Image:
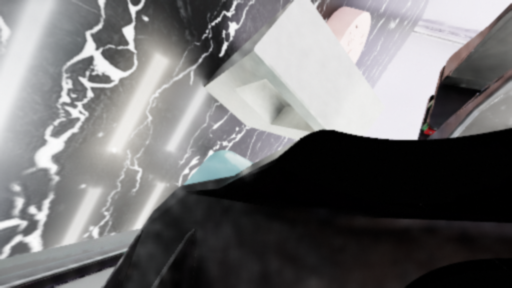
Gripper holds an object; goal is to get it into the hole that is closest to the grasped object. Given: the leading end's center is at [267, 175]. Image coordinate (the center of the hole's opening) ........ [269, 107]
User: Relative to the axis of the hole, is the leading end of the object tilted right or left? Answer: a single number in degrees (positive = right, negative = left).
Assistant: 1

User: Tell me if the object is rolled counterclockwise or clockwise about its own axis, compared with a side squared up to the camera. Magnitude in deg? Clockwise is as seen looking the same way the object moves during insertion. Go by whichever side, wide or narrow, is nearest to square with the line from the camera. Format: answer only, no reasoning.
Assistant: 32 degrees clockwise

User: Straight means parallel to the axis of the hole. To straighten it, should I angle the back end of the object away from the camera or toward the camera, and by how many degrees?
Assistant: Away from the camera, 5 degrees

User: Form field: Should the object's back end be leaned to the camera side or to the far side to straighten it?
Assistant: The back end should be leaned 5° to the far side.

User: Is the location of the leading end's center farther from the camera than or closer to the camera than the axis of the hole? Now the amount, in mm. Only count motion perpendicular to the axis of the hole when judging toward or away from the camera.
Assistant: 20.0 mm closer

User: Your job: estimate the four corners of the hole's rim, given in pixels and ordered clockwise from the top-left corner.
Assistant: [233, 89], [266, 78], [317, 133], [270, 124]

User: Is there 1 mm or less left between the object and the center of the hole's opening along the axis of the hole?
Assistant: no

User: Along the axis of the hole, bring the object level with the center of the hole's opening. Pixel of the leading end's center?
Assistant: [310, 120]
